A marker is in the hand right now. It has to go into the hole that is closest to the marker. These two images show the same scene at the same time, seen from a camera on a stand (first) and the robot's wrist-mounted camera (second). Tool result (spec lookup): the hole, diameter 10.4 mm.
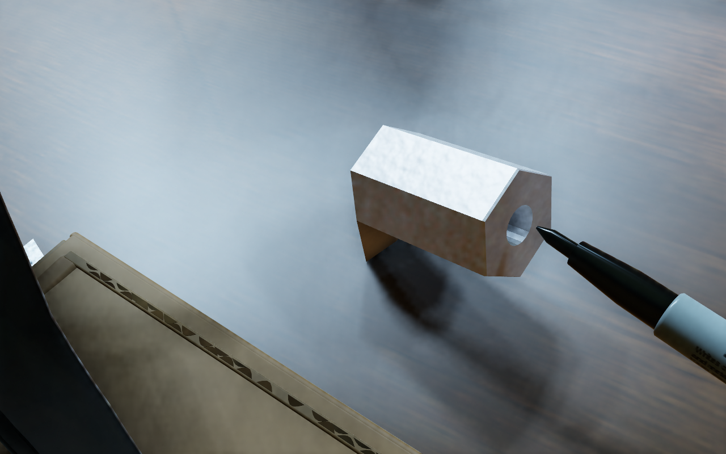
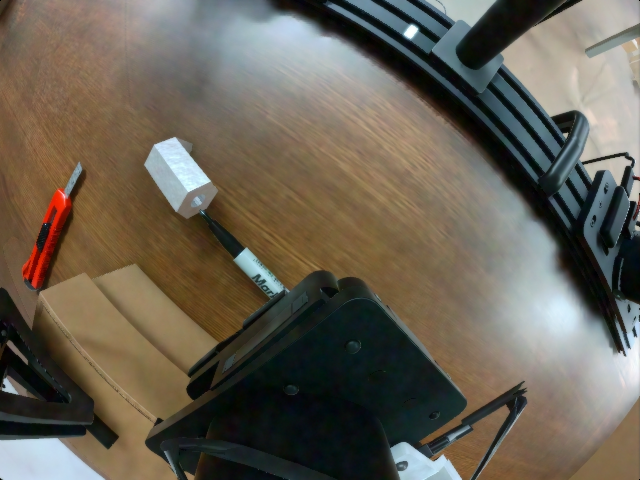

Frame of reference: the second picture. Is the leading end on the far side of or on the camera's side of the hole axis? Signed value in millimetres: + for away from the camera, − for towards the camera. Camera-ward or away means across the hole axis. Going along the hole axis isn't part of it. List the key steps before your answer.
The second picture: leading end at [199, 209], hole at [198, 200]
The first picture: leading end at [536, 227], hole at [519, 225]
Let g be the gap along the axis, d the offset away from the second picture's camera, and s the offset to the right in the second picture
s ≈ -2.4 mm
In the second picture it looks 4.4 mm out along the axis: 0.87 g + 0.49 d = 4.4
In the first picture it looks -1.0 mm across the axis (down is positive): 0.85 d - 0.53 s = -1.0
Solving: g = 6.6 mm, d = -2.7 mm
Answer: -2.7

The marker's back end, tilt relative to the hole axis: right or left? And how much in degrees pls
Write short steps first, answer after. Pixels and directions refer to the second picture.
Leading end at [199, 209]
50 mm back along its center line: [257, 272]
If it were straight, that would be at [253, 275]
The difference has a component of 5.0 px right
At about 1.78 px/mm, that's 5.0 / 1.78 = 2.8 mm
Its back end leans asin(2.8 / 50) = 3° that way, so its leading end points left
Answer: right, 3°

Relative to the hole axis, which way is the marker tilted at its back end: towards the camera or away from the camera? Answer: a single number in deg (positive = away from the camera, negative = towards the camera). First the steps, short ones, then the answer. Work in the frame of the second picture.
If it were straight, the marker would be seen about 62° from end-on
It's seen about 80° from end-on
Its back end leans 80 - 62 = 18° away from the camera, so its leading end points towards the camera
Answer: 18

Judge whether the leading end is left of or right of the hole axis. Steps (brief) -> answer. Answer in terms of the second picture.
Leading end at [199, 209], hole at [198, 200]
Gap along the axis ≈ 6.5 mm
Pushed straight in, it lands at [193, 201]
Its miss has a component of 4.1 px left
Scale that way ≈ 1.68 px/mm
Offset = 4.1 / 1.68 = 2.4 mm
Answer: left
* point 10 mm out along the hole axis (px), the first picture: [554, 238]
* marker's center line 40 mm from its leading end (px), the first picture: [688, 327]
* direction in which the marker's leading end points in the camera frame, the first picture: [-0.72, -0.53, 0.45]
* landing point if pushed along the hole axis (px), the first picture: [514, 218]
